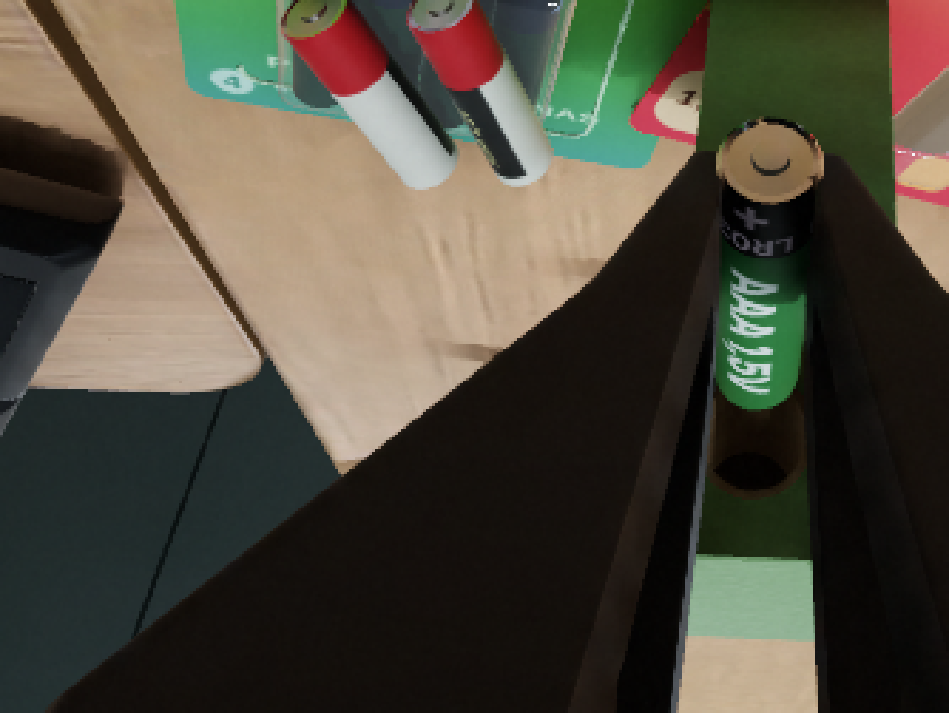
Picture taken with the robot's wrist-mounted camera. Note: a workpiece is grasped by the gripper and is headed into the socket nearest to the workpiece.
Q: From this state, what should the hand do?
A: Tilt the workpiece's tail end 3.8 degrees closer to the camera, pivoting on its leading end. Move the workpiece 6.4 mm closer to the camera. Then guide it straight in.
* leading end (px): (756, 368)
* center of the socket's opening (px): (754, 432)
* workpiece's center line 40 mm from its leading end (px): (769, 179)
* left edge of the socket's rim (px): (701, 428)
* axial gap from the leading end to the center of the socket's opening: 2.5 mm
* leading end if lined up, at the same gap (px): (754, 425)
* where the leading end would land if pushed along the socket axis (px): (756, 376)
